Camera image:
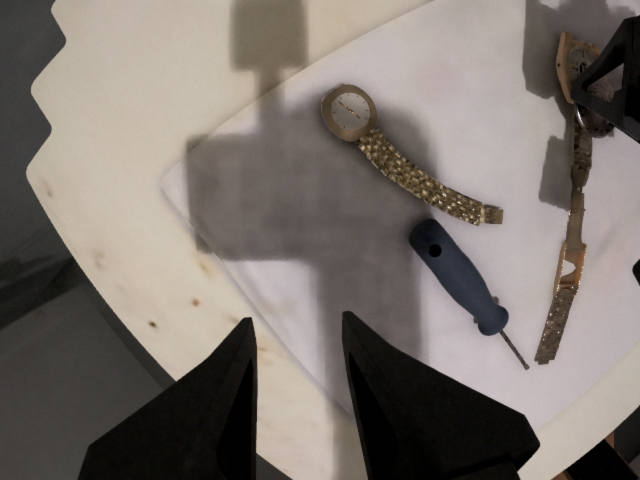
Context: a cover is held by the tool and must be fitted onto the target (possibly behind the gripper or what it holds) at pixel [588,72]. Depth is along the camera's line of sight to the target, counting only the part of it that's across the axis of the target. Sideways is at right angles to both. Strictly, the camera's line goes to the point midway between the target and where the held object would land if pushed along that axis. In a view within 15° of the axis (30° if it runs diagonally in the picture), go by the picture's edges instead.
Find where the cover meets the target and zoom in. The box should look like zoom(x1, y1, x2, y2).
zoom(390, 0, 640, 250)
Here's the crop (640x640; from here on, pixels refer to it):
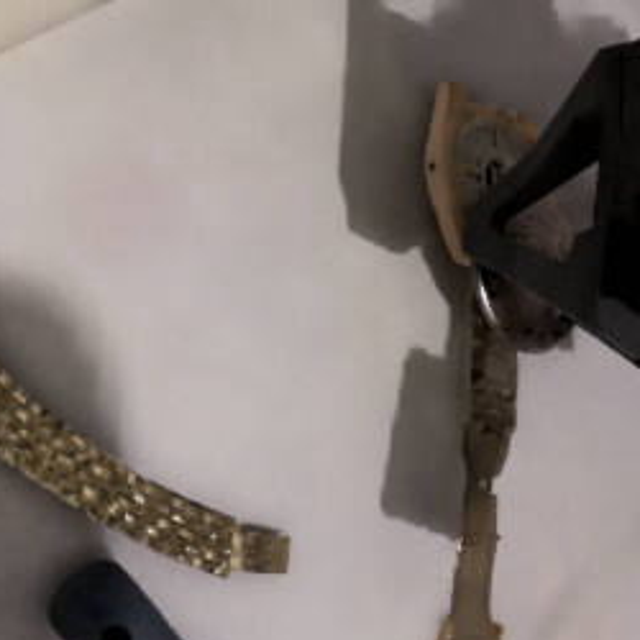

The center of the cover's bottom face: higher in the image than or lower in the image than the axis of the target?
lower

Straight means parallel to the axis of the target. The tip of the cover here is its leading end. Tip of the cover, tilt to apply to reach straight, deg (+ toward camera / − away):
3°

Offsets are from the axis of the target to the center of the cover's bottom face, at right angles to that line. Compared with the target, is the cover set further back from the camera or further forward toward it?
Further forward

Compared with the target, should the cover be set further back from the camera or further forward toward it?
Further back

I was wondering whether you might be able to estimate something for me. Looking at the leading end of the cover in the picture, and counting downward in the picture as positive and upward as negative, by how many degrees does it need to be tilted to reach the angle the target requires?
+7°

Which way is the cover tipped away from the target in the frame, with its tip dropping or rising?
rising

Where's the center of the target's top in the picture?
(509, 185)

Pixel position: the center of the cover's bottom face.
(529, 265)

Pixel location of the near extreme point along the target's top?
(458, 196)

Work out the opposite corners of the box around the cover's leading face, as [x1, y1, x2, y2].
[468, 177, 581, 353]

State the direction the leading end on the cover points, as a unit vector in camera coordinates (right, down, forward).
[0.01, -0.34, 0.94]

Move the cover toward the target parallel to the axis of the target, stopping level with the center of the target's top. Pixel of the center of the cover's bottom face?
(507, 269)
